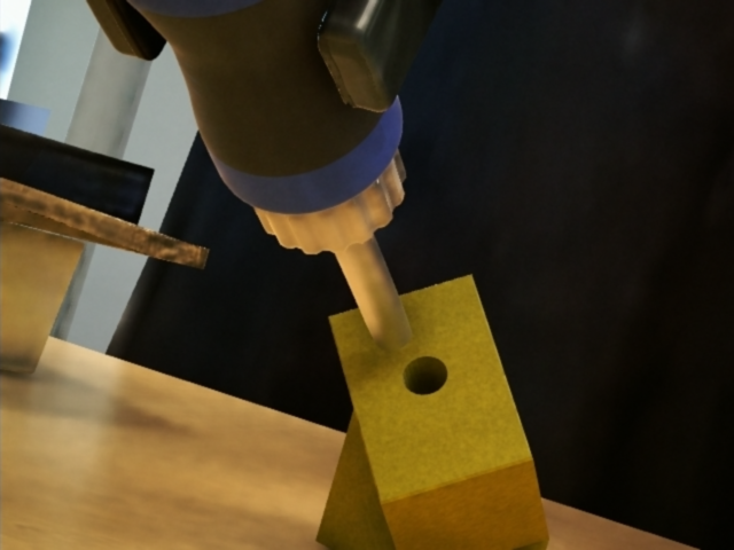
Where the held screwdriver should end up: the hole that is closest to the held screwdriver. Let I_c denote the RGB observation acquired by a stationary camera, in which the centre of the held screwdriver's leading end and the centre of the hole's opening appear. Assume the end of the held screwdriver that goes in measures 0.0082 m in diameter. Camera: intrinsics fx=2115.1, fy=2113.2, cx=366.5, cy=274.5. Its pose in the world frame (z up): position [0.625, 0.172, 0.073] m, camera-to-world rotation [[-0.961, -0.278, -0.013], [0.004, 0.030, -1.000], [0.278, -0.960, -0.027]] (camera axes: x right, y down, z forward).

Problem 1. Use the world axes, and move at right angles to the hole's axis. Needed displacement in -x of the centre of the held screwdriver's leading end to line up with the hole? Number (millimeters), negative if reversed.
6.5
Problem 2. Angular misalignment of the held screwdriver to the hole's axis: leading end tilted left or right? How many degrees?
Right, 3.5°
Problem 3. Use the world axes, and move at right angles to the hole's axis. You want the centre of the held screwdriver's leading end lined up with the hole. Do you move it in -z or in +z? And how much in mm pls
-z, 2.8 mm
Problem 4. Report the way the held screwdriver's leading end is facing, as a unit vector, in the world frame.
[-0.36, -0.81, -0.46]
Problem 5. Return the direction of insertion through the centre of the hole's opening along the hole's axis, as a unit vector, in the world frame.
[-0.31, -0.81, -0.49]
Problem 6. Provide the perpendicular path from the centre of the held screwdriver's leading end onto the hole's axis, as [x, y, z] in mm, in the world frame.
[-6.5, 4.2, -2.8]
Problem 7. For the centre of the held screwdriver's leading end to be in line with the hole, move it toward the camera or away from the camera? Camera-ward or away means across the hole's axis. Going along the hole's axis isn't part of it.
Toward
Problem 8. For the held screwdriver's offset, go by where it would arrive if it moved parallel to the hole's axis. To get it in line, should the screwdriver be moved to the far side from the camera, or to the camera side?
To the camera side, 7.1 mm.
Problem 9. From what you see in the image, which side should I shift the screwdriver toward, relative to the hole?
The right
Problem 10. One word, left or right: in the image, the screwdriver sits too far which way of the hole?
left
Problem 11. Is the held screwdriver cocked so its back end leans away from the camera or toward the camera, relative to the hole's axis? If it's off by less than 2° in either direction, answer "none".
none
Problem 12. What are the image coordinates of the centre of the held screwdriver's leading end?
[392, 335]
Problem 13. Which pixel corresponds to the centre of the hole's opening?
[425, 375]
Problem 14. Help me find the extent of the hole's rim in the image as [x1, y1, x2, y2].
[402, 356, 447, 394]
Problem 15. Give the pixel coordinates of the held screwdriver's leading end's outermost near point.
[397, 351]
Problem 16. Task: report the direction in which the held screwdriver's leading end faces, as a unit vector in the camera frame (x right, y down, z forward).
[0.22, 0.52, 0.83]
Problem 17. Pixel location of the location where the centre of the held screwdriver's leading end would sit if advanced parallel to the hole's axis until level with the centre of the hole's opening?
[397, 352]
